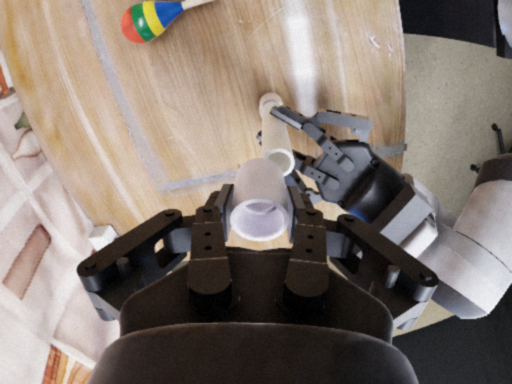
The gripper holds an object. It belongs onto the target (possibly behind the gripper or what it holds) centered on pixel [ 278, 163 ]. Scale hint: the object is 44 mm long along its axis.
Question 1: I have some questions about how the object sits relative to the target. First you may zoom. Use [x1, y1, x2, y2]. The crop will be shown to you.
[190, 120, 320, 250]
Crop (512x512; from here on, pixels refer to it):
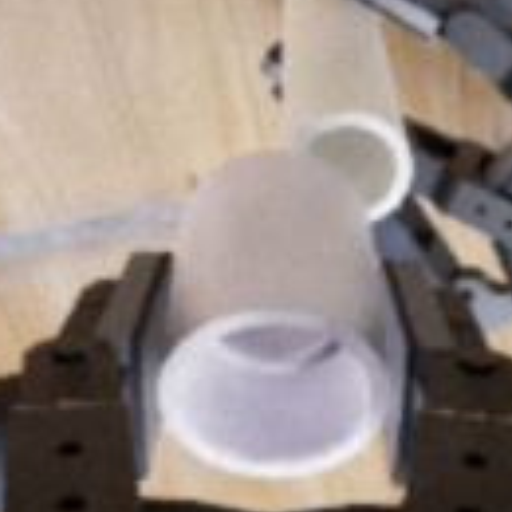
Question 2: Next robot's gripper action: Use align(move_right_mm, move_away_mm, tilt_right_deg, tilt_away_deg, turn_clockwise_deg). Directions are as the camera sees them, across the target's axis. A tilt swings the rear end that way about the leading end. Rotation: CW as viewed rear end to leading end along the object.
align(14.1, 3.2, 0, -1, 0)
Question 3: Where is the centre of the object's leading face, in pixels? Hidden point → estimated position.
(275, 231)
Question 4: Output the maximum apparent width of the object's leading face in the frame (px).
187 px
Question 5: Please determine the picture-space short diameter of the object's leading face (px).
155 px
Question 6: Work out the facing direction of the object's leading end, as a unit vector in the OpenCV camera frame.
[0.02, -0.60, 0.80]
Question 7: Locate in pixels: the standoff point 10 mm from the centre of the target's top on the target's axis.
(349, 197)
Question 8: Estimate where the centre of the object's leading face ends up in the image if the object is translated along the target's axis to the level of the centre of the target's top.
(277, 161)
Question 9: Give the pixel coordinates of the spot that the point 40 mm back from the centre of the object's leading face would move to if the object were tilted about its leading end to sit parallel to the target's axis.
(272, 380)
